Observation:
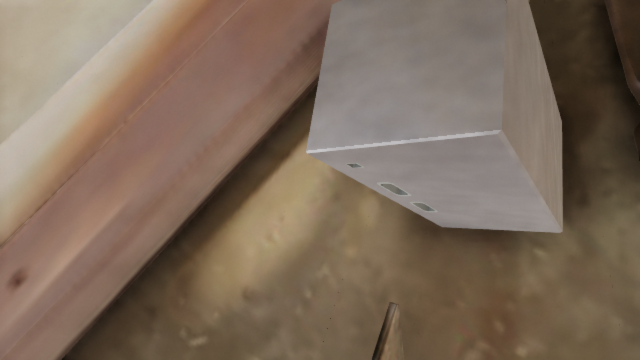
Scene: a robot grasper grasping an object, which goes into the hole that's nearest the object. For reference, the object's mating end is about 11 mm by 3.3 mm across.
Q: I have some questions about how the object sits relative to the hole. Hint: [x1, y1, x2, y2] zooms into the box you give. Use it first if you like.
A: [270, 100, 530, 360]
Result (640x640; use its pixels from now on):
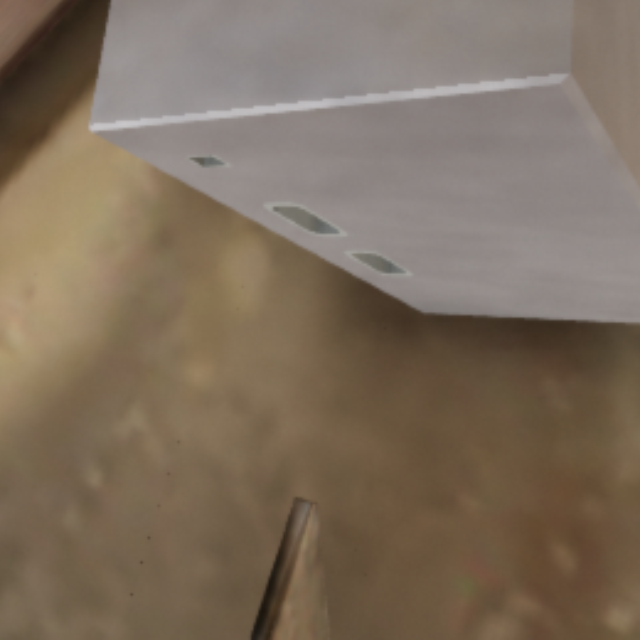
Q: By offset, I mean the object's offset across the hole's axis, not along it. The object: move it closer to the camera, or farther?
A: Farther
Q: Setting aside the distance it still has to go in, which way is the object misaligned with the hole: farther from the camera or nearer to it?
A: Nearer
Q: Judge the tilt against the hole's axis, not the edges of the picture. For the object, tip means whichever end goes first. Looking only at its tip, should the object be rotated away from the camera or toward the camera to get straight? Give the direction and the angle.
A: Away from the camera, 4°
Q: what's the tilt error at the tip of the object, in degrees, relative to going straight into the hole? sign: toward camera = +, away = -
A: +4°
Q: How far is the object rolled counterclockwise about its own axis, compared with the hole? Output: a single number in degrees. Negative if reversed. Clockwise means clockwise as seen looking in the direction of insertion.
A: 11
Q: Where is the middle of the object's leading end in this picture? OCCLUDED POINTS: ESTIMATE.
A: (305, 500)
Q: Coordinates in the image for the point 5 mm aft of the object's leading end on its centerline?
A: (299, 551)
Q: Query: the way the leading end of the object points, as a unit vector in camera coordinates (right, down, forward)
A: [0.16, -0.97, 0.18]
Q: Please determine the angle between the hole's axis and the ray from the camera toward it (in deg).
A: 76
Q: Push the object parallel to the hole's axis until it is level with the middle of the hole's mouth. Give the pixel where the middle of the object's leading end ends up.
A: (334, 216)
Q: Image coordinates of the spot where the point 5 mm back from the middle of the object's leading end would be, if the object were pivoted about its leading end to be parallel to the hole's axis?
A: (300, 552)
